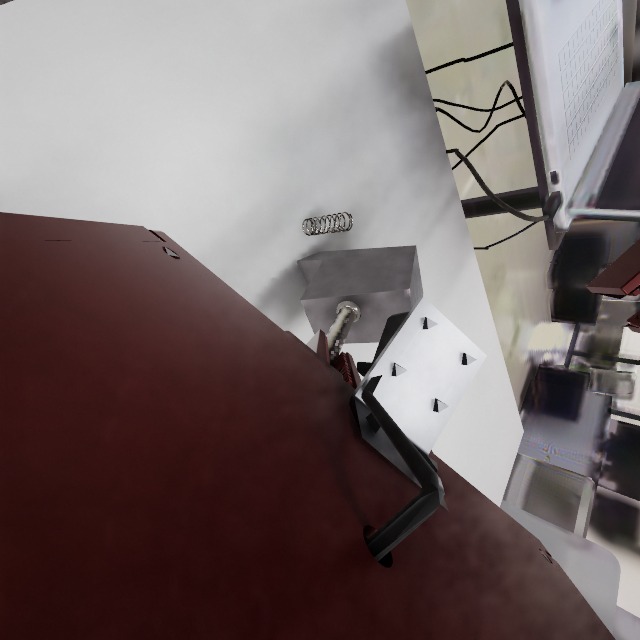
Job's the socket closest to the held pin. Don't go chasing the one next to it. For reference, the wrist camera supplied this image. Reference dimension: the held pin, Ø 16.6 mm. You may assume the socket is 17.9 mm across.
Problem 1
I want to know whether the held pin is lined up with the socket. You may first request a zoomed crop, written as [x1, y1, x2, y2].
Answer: [300, 270, 410, 380]
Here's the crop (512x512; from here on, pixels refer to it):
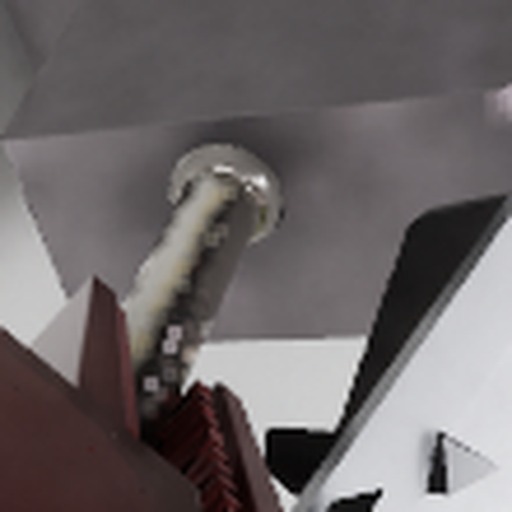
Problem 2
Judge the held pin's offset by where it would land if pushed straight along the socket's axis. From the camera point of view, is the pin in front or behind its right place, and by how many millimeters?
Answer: In front, 4.1 mm
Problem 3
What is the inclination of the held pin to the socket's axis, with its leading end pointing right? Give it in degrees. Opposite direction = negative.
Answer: 4
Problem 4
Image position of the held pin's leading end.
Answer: (229, 189)
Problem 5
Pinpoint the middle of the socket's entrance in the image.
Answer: (226, 197)
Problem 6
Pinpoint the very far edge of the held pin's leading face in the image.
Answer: (214, 228)
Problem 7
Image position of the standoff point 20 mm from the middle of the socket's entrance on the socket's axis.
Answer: (194, 282)
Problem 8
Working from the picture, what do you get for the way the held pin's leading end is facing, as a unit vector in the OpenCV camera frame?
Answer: [0.35, -0.60, 0.72]
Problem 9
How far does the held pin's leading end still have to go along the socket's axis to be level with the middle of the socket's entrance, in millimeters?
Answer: 3.0 mm
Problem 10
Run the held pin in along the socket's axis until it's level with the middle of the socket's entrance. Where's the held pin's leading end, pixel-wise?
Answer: (233, 177)
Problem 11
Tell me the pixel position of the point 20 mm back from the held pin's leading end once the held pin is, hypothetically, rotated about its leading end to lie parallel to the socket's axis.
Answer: (196, 276)
